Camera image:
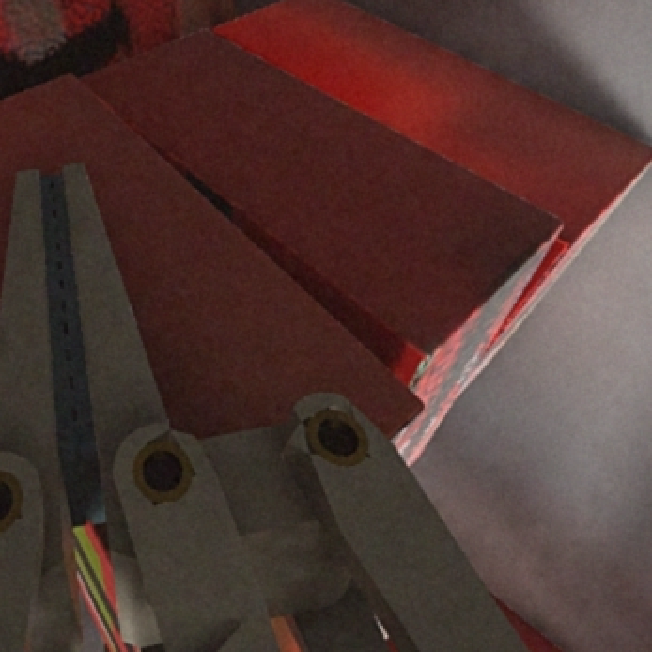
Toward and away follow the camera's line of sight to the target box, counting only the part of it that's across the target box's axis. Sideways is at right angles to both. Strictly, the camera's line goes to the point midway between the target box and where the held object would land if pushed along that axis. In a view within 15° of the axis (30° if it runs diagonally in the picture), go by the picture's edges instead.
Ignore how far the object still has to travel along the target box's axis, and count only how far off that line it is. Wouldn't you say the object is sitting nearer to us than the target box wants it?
Yes

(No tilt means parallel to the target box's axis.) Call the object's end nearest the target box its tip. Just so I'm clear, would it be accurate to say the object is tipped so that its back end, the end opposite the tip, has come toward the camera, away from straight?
No

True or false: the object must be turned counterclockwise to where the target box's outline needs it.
True

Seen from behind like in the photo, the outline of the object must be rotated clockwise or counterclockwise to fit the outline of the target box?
counterclockwise

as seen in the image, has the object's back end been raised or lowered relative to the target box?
it's been raised.

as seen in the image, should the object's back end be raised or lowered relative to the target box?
it should be lowered.

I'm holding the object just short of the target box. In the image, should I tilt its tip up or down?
Up
